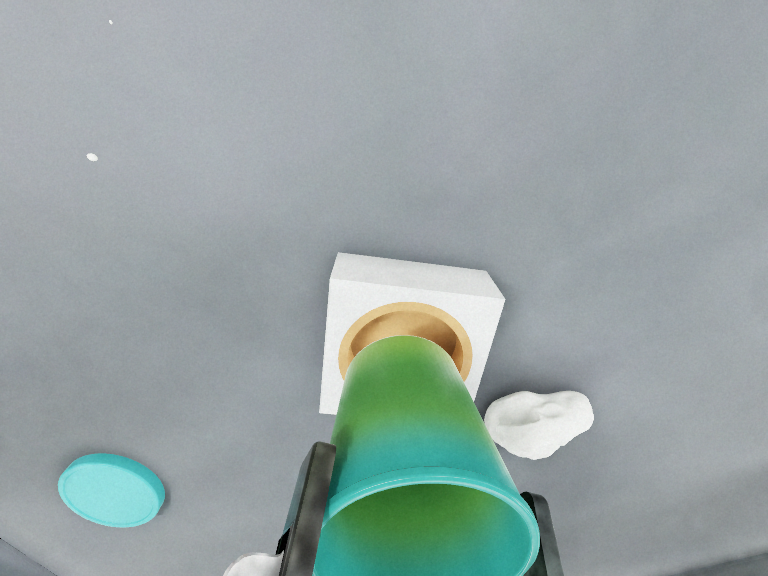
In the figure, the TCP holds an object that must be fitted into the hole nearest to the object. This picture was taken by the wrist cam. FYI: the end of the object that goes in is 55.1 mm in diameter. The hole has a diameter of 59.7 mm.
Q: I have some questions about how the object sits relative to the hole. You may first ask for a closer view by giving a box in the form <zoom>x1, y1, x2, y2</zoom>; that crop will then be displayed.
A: <zoom>220, 176, 620, 576</zoom>
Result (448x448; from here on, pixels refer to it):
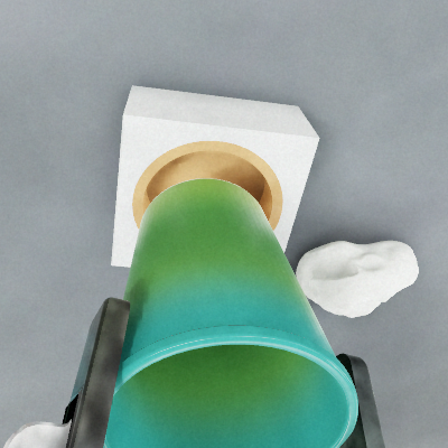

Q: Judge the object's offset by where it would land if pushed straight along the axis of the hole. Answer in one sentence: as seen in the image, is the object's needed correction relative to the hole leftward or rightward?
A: Its needed correction is rightward.

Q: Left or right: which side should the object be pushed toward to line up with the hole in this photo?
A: right

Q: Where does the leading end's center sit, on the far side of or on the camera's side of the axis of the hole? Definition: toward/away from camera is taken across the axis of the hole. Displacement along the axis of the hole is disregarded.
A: camera's side
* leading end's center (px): (202, 228)
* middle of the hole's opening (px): (207, 207)
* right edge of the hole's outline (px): (272, 202)
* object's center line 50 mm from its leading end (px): (214, 334)
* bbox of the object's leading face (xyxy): [141, 176, 264, 275]
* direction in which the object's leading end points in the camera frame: [-0.03, -0.43, 0.90]
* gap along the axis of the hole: 18.9 mm
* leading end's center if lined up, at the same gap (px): (210, 234)
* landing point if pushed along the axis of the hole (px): (200, 202)
